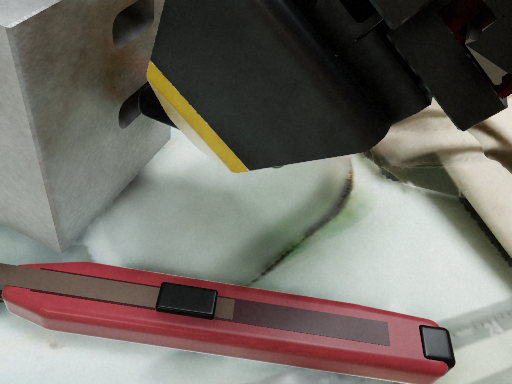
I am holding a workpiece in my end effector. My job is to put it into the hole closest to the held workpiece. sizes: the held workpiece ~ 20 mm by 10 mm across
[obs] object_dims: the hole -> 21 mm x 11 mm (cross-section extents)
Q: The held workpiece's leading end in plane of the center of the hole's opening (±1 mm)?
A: yes
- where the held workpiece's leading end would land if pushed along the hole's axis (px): (150, 90)
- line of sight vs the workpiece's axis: 64.2°
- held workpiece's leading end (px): (150, 90)
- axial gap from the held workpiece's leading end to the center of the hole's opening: 0 mm
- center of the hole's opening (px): (137, 104)
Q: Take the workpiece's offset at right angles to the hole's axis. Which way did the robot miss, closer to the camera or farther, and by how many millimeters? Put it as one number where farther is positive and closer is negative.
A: +5 mm
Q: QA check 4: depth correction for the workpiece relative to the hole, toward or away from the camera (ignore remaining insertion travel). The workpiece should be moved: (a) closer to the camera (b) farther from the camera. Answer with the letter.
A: a
